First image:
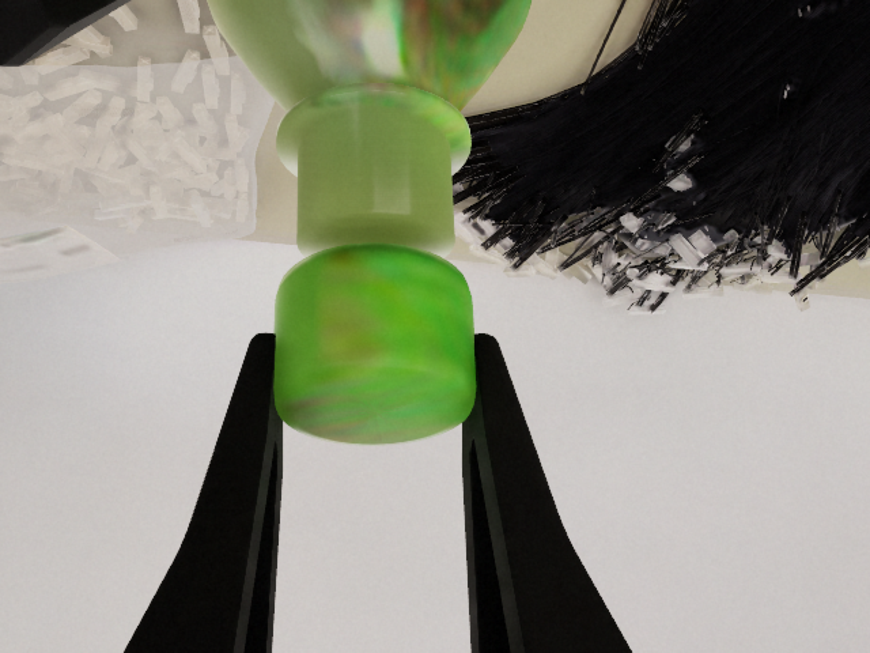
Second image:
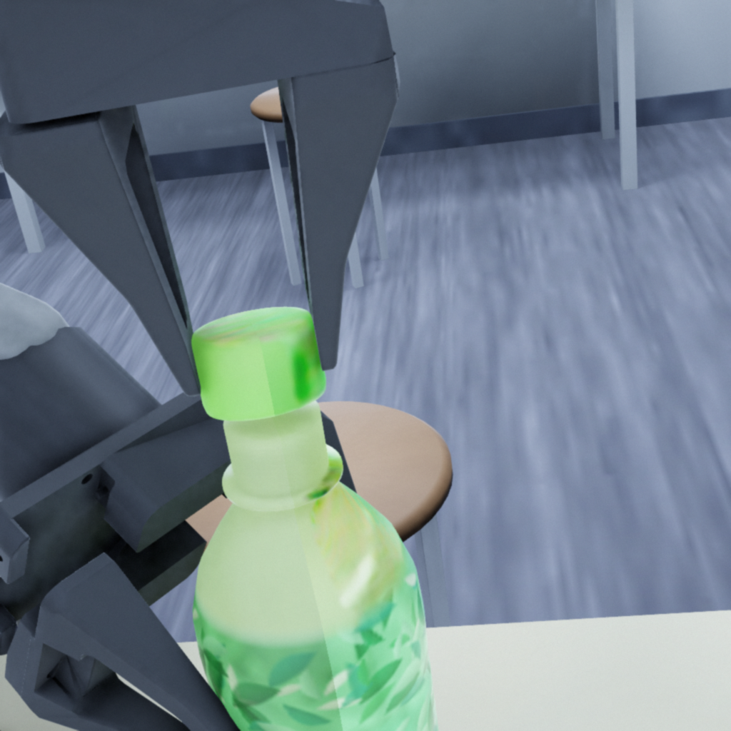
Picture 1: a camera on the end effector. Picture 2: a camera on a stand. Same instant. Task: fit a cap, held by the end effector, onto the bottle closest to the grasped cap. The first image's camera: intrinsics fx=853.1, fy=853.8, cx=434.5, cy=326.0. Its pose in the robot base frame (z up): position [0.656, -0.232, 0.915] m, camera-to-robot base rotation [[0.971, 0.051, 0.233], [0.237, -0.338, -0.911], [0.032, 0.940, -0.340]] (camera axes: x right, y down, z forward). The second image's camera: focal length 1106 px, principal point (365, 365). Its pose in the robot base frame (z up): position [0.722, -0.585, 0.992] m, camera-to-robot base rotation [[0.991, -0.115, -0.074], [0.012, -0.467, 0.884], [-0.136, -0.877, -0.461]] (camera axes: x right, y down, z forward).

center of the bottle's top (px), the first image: (376, 245)
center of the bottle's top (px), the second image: (271, 415)
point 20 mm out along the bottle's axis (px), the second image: (256, 344)
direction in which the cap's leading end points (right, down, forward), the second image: [0.16, 0.94, 0.30]
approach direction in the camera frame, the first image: [-0.03, -0.94, 0.34]

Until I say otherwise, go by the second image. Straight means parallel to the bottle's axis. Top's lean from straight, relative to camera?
10° away from the camera.

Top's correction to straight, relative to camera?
10° toward the camera.
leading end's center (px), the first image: (374, 298)
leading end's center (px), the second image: (265, 397)
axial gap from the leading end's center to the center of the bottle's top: 7.3 mm

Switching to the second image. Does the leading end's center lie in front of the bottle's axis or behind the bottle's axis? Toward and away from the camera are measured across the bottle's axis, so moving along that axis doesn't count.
in front
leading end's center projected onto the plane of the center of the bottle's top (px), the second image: (271, 423)

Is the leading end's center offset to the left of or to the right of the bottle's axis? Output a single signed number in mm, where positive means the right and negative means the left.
-0.4
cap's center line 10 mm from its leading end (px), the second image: (258, 358)
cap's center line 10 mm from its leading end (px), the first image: (374, 355)
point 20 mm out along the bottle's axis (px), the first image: (377, 369)
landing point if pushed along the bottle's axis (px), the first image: (374, 255)

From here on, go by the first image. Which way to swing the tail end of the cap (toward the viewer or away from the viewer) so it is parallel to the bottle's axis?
away

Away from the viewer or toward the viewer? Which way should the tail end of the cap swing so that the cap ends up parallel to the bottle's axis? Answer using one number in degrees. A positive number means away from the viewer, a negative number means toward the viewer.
10
